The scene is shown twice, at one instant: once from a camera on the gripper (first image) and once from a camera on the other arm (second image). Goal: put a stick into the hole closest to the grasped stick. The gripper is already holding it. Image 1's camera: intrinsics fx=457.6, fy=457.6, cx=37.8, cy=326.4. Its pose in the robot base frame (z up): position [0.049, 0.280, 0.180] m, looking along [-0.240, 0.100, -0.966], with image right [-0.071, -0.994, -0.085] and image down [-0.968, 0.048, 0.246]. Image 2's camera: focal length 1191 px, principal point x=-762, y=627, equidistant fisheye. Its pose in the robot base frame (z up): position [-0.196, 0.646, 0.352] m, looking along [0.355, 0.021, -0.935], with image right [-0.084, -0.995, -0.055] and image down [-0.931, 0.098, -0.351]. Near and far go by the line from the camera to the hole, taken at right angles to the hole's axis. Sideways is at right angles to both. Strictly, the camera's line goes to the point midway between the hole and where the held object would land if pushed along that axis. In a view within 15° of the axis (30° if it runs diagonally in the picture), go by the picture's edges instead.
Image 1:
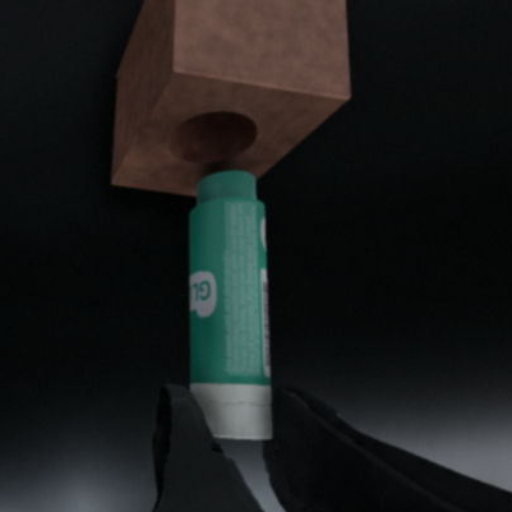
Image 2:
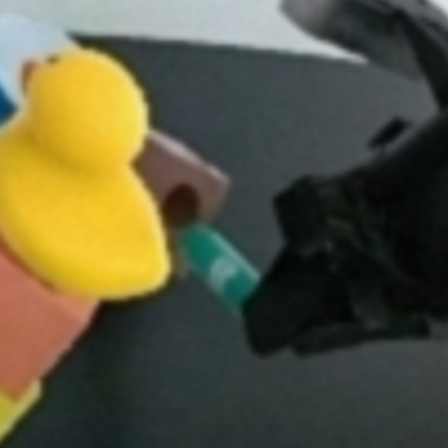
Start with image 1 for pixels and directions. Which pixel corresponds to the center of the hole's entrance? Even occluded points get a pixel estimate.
x=210, y=139

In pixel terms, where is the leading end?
x=225, y=183

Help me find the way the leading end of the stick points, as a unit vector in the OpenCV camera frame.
[0.04, -0.99, 0.15]

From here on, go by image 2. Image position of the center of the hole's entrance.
x=181, y=206

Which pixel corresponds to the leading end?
x=192, y=239

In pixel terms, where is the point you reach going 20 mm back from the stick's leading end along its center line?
x=217, y=263

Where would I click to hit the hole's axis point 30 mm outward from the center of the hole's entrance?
x=219, y=239

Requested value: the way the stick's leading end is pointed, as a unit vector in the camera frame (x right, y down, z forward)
[0.02, -0.72, 0.69]

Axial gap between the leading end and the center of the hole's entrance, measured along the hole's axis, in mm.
5.4 mm

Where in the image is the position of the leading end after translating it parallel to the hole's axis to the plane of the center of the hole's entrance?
x=185, y=233

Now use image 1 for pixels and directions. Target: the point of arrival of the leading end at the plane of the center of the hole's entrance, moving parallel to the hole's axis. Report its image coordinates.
x=225, y=165

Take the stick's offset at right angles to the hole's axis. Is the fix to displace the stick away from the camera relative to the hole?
No

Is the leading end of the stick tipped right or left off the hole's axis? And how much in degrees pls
1.5° left

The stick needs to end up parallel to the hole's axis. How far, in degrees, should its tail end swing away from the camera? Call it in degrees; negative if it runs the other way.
-3.7

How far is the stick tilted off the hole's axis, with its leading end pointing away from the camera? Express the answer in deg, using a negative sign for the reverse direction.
-3.7

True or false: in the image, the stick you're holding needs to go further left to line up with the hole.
True

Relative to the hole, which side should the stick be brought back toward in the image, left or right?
Left
